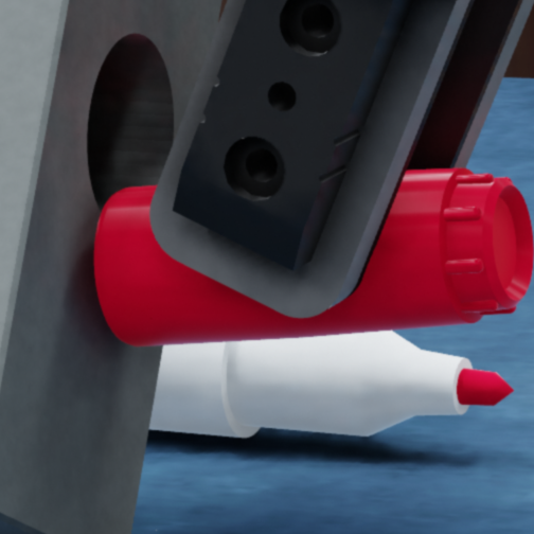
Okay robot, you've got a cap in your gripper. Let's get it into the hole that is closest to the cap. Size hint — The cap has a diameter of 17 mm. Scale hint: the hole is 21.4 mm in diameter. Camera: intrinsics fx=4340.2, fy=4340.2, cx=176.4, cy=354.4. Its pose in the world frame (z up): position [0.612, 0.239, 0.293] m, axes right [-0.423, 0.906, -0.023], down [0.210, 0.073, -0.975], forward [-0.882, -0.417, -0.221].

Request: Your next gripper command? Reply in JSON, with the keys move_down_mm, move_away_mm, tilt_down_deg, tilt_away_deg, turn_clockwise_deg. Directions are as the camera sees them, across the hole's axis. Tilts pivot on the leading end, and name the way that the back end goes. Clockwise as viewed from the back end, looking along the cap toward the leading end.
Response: {"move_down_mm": -14.4, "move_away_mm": 5.1, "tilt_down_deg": 7, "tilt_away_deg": 0, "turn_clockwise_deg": 0}
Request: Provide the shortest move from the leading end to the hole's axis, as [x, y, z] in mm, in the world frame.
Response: [-8.0, 0.0, 13.0]
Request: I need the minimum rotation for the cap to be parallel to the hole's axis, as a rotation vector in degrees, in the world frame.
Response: [-7, 0, -1]
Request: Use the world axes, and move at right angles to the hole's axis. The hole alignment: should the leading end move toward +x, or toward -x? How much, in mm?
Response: 8.0 mm -x
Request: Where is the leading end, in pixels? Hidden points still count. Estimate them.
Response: [127, 267]
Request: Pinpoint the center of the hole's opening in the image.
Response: [131, 132]
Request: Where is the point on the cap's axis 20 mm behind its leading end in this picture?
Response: [300, 256]
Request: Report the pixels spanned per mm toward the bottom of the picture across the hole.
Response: 9.3
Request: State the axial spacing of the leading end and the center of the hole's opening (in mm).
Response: 3.1
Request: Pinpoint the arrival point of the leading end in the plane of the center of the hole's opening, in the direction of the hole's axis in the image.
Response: [101, 265]
